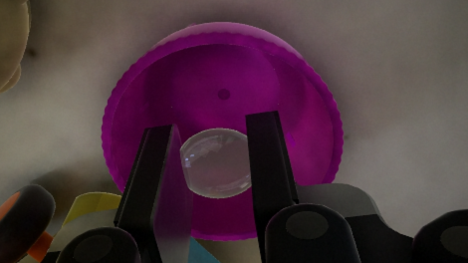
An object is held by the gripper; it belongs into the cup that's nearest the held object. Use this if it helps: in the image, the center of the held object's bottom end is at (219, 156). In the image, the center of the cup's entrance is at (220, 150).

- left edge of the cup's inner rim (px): (110, 143)
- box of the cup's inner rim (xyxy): [110, 44, 333, 235]
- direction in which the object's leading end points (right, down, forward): [0.03, -0.55, 0.83]
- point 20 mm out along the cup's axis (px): (217, 201)
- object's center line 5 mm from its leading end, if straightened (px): (218, 168)
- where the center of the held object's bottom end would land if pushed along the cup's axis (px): (219, 147)
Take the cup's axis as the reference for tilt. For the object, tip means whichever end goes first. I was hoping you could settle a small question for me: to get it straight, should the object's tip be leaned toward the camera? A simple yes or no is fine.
No
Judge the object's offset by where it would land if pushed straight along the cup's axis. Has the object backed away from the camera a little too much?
No
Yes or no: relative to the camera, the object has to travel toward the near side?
No
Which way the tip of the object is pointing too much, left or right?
It points too much to the left.
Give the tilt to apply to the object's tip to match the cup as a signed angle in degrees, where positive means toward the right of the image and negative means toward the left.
+2°
